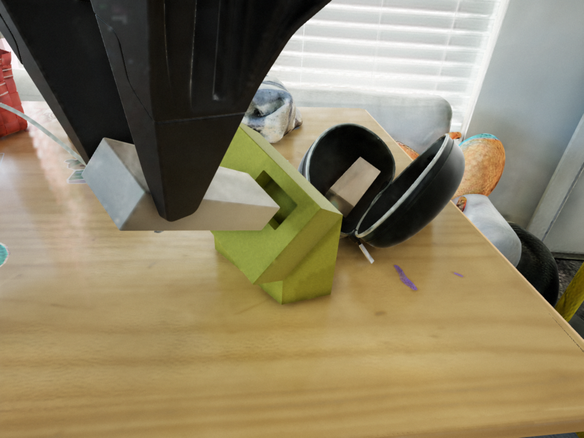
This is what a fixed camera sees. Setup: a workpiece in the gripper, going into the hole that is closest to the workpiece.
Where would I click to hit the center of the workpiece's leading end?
(254, 201)
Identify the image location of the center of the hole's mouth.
(269, 199)
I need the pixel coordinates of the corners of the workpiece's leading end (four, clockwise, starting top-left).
(247, 172), (281, 207), (261, 231), (230, 195)
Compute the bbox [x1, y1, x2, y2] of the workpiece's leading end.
[230, 172, 281, 231]
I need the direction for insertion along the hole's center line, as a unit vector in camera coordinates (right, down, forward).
[0.43, 0.08, 0.90]
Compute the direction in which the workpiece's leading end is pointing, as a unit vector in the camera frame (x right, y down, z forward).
[0.45, 0.02, 0.89]
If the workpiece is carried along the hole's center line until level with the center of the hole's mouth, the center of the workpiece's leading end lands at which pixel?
(267, 204)
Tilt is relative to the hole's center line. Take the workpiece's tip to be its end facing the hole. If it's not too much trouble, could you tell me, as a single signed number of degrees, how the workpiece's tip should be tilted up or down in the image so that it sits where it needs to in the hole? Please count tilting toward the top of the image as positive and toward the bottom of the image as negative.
-3°
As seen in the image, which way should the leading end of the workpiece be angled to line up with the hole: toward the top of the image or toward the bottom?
bottom
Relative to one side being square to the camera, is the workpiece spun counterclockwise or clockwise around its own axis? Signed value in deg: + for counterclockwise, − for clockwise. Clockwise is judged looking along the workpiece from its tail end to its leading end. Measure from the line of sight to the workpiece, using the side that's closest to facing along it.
-36
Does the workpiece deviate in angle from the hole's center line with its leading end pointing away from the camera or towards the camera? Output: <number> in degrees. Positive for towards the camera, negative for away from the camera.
0
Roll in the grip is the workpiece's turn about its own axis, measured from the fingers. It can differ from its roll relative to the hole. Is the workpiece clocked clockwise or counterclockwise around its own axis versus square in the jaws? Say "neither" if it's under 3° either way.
Clockwise
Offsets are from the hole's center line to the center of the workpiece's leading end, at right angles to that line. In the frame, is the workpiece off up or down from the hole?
down
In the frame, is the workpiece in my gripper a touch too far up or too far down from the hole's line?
down
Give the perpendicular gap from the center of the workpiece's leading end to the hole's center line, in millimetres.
2.6 mm
